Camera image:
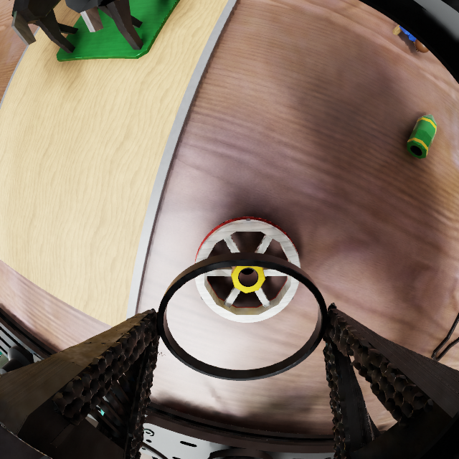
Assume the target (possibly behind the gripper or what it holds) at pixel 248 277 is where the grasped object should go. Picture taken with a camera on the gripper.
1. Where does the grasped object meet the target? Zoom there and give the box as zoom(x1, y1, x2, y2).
zoom(80, 210, 320, 450)
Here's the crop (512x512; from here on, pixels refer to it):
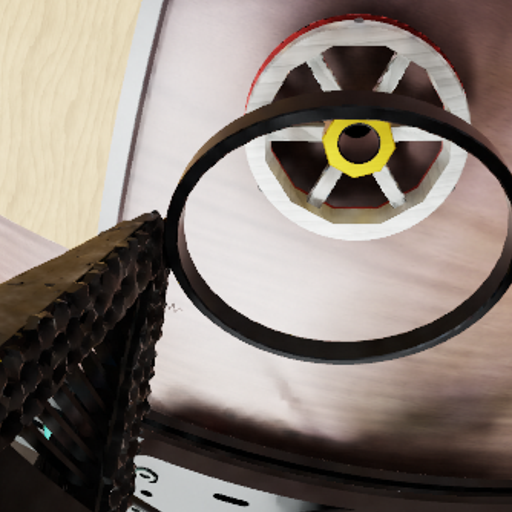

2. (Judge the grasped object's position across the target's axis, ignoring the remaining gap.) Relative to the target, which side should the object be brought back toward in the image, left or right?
Right

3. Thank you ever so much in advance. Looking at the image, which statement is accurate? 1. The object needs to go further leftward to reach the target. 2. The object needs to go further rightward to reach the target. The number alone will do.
2

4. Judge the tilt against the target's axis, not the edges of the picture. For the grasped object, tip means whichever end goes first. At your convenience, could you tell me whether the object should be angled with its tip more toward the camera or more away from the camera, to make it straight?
Away

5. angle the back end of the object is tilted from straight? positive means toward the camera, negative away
-15°

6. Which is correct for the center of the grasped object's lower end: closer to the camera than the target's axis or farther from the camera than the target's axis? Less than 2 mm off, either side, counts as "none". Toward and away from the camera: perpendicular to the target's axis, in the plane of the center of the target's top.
farther

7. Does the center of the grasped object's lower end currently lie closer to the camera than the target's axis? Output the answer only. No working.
no
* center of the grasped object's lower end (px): (346, 247)
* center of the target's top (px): (359, 144)
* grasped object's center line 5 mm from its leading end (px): (347, 264)
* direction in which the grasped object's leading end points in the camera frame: [0.03, -0.34, 0.94]
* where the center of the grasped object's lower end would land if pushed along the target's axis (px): (345, 178)
